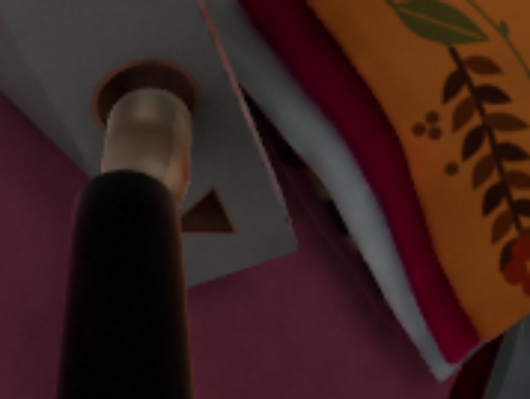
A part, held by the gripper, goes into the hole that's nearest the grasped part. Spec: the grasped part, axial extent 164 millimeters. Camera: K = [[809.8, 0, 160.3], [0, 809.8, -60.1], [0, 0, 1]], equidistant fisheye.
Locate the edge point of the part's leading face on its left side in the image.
x=109, y=126
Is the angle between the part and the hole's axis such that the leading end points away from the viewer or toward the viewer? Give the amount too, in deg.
12 degrees away
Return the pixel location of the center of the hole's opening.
x=146, y=103
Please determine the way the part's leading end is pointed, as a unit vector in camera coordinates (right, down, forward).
[-0.02, -0.26, 0.96]
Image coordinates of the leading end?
x=149, y=121
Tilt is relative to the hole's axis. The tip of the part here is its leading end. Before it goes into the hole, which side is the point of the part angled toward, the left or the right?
It's angled toward the right.
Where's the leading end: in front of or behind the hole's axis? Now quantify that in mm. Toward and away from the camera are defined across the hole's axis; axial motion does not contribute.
0.3 mm behind
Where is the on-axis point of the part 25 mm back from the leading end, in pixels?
x=149, y=167
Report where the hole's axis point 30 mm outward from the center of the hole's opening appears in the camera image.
x=156, y=172
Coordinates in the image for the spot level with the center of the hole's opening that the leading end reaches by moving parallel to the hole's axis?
x=146, y=103
